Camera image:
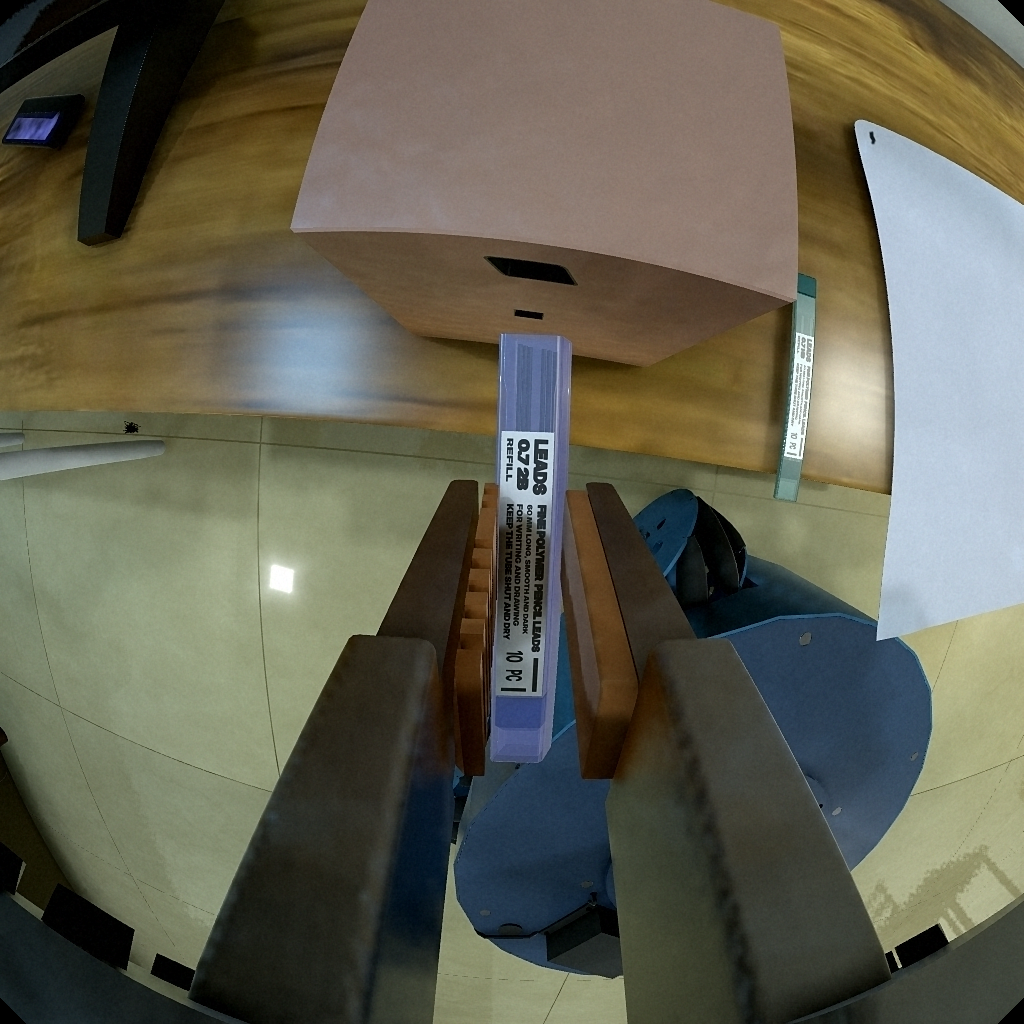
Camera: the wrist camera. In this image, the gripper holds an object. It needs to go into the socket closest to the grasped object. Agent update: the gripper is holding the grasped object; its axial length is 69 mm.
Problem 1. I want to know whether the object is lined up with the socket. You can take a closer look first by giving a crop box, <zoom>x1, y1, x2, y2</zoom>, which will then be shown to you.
<zoom>310, 160, 800, 650</zoom>
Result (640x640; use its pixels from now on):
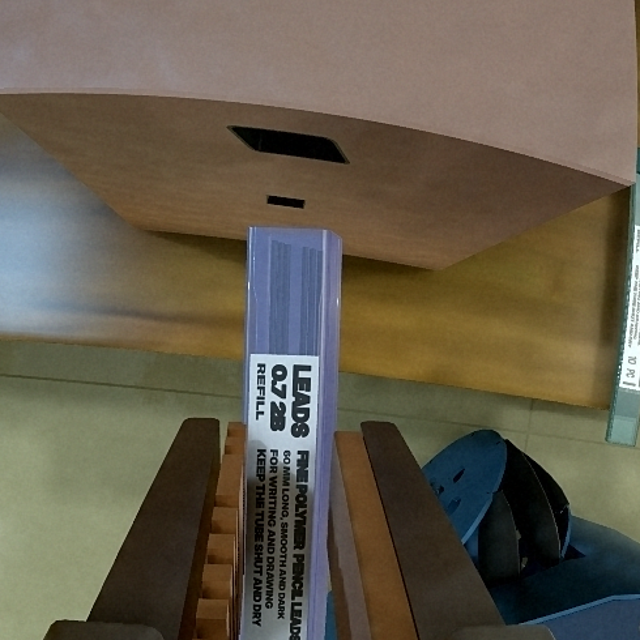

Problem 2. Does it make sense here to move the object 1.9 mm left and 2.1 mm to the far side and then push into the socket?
Not yet. Swing the object's back end 6 degrees left, pivoting on its leading end. Then make that move, and push it straight in.

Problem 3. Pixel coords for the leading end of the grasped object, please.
(296, 231)

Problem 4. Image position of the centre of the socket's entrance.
(291, 144)

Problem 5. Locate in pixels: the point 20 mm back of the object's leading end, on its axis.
(291, 410)

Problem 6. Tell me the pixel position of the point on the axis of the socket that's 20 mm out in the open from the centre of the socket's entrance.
(267, 310)

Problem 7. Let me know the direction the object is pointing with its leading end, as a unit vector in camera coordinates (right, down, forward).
[0.03, -0.99, -0.16]

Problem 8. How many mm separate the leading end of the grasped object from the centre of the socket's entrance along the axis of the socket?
10.8 mm

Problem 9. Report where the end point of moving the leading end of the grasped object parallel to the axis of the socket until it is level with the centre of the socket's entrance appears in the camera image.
(308, 141)

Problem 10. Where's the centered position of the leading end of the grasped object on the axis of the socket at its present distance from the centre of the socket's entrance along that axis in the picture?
(278, 232)
